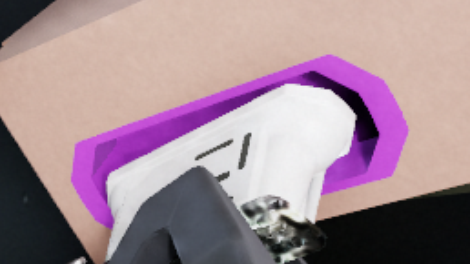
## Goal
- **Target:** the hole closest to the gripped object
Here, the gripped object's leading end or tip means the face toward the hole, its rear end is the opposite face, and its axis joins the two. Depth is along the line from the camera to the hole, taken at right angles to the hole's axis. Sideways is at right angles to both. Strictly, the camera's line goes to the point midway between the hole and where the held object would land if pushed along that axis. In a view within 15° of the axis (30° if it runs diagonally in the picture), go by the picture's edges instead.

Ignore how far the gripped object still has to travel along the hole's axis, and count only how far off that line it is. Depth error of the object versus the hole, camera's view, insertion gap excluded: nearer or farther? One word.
nearer

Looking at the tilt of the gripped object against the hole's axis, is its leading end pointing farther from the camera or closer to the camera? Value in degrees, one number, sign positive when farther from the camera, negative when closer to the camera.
-12

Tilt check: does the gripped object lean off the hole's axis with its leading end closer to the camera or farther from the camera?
Closer

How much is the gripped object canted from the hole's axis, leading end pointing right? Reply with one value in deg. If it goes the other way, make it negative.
-13

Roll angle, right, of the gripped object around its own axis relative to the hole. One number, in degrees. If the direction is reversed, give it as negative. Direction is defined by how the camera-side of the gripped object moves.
-10

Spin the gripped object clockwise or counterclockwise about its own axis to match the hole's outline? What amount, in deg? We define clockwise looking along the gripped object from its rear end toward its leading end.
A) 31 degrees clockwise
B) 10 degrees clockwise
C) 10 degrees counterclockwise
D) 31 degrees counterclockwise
B
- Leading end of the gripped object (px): (222, 157)
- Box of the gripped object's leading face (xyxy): [110, 82, 354, 219]
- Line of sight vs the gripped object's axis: 50 degrees
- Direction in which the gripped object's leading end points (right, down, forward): [0.23, -0.73, 0.65]
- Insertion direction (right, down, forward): [0.37, -0.50, 0.78]
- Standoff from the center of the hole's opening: 4.2 mm
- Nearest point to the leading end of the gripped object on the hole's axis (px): (217, 170)
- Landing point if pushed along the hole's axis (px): (229, 146)
